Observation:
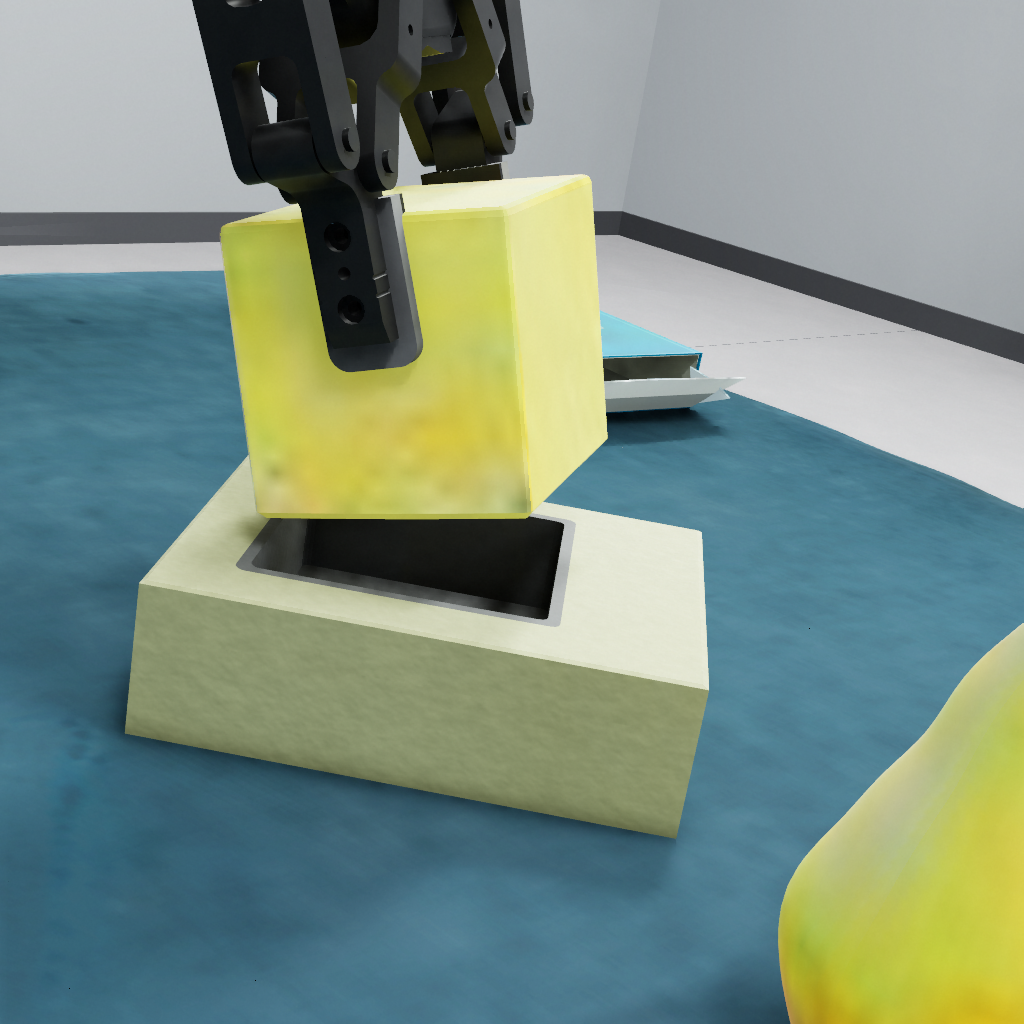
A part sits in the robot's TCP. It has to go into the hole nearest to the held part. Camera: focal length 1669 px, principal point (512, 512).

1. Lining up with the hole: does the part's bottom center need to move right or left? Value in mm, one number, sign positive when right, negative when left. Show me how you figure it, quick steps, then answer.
Bottom at (440, 480), hole at (419, 542)
Gap along the axis ≈ 17.9 mm
Pushed straight in, it lands at (430, 545)
Its miss has a component of 11.3 px right
Scale that way ≈ 3.89 px/mm
Offset = 11.3 / 3.89 = 2.9 mm
Final answer: -2.9

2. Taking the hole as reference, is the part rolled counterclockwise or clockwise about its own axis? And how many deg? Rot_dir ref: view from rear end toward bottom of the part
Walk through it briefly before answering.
Across its bottom, its midline runs from (316, 481) to (572, 479)
Matched to the hole, that would run from (307, 489) to (577, 471)
So it's rolled about 13° clockwise
Final answer: Clockwise, 13°

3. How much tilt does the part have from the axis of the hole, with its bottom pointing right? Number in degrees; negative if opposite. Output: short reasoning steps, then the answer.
Bottom at (440, 480)
50 mm back along its center line: (419, 284)
If it were straight, that would be at (470, 287)
The difference has a component of 51.4 px left
At about 4.1 px/mm, that's 51.4 / 4.1 = 12.5 mm
Its rear end leans asin(12.5 / 50) = 14° that way, so its bottom points right
Final answer: +14

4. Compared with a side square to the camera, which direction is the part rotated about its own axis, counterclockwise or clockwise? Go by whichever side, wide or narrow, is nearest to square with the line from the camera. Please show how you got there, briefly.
Across its bottom, its midline runs from (316, 481) to (572, 479)
Square to the camera, that would run from (304, 495) to (576, 465)
So it's rolled about 22° clockwise
Final answer: Clockwise

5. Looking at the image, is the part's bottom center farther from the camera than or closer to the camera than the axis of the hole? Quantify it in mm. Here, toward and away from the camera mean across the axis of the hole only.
Closer, 1.0 mm

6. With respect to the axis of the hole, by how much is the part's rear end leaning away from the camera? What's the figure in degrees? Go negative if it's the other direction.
+3

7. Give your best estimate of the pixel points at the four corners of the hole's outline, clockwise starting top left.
(311, 475), (566, 522), (547, 621), (249, 566)

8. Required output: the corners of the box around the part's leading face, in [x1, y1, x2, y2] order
[255, 443, 609, 521]

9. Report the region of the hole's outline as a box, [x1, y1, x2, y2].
[249, 475, 566, 621]

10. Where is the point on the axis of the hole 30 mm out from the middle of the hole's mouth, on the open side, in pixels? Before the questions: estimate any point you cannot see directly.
(436, 432)

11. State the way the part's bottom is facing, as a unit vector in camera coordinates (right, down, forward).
[0.09, 0.96, 0.27]
